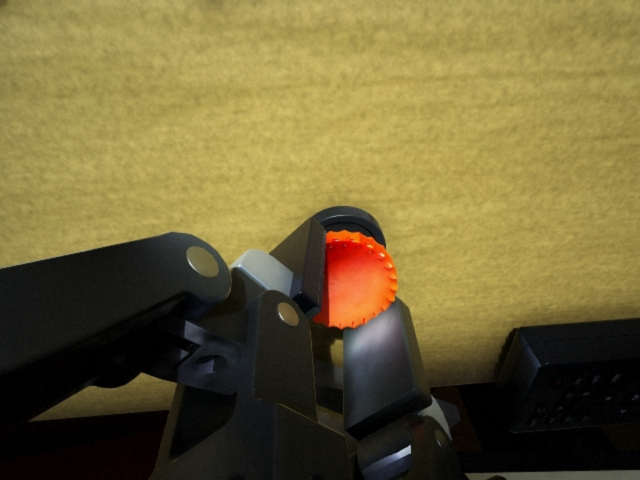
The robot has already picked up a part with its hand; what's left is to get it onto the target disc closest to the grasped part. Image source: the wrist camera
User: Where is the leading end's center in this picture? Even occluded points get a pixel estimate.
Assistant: (342, 275)

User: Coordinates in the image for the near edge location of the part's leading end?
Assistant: (335, 229)

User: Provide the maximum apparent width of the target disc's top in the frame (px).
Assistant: 90

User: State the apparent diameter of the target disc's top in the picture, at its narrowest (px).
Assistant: 71

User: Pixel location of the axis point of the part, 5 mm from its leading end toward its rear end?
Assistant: (342, 285)

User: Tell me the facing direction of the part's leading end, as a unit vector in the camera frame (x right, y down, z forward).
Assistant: [0.06, -0.47, 0.88]

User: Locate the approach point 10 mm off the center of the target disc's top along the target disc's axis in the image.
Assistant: (345, 270)

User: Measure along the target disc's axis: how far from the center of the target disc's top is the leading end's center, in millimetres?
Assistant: 19.8 mm

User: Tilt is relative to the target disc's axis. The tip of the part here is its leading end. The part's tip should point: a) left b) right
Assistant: a

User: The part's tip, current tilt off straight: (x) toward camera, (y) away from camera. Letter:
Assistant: y

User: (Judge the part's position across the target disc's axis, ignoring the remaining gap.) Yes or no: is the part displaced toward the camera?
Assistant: Yes

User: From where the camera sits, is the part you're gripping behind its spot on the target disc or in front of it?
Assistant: In front

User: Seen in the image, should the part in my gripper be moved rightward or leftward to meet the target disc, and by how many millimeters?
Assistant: Rightward, 1.0 mm

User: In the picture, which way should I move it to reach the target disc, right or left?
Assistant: right
